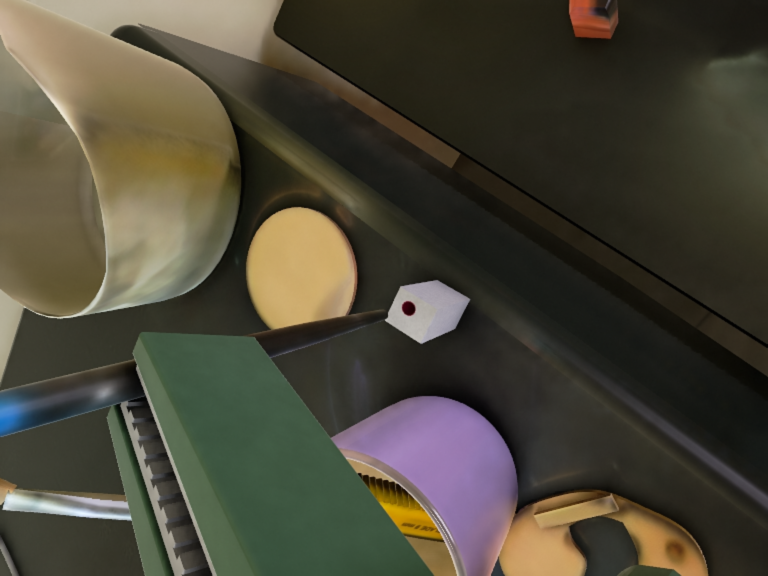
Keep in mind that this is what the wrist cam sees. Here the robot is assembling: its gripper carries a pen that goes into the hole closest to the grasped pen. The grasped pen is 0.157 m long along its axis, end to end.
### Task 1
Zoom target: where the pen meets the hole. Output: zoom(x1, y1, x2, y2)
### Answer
zoom(350, 250, 480, 380)
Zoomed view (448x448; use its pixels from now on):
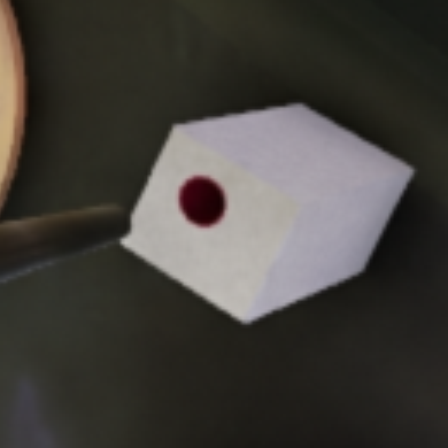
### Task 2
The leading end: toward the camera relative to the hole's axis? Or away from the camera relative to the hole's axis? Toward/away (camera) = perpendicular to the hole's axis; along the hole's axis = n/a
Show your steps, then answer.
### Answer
Leading end at (119, 221), hole at (202, 201)
Gap along the axis ≈ 33.6 mm
Pushed straight in, it lands at (246, 187)
Its miss has a component of 46.2 px toward the camera
Scale that way ≈ 7.24 px/mm
Offset = 46.2 / 7.24 = 6.4 mm
=> Toward
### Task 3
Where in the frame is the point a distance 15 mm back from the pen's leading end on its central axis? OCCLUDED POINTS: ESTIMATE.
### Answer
(48, 239)
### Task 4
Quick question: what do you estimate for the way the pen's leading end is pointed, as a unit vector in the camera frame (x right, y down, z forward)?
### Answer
[0.47, -0.07, 0.88]
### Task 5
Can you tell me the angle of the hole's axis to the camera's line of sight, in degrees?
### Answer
26 degrees
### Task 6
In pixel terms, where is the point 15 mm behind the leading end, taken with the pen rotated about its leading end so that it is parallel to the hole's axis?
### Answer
(47, 240)
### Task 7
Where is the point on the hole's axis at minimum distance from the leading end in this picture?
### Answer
(69, 237)
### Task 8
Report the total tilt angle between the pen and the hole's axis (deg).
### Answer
0 degrees
